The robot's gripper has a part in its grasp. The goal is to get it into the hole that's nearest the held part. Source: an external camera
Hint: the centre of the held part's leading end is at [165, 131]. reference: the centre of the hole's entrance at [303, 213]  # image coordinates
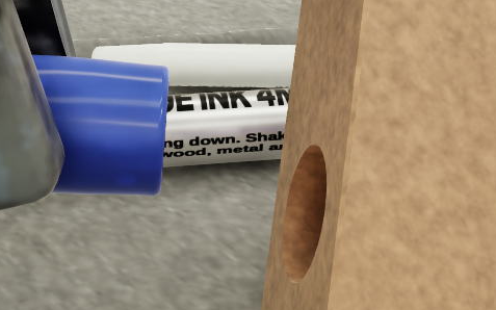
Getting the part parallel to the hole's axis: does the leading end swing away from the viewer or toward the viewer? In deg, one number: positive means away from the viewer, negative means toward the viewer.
10

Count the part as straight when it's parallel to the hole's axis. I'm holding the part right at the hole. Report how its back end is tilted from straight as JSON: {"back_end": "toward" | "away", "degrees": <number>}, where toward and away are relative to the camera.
{"back_end": "away", "degrees": 10}

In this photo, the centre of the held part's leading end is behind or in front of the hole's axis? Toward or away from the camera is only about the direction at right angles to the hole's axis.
In front
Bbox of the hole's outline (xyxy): [282, 144, 326, 283]
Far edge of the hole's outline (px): [285, 208]
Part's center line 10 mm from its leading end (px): [87, 126]
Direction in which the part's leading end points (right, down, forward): [0.98, 0.07, 0.18]
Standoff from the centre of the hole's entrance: 22 mm
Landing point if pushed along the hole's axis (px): [320, 156]
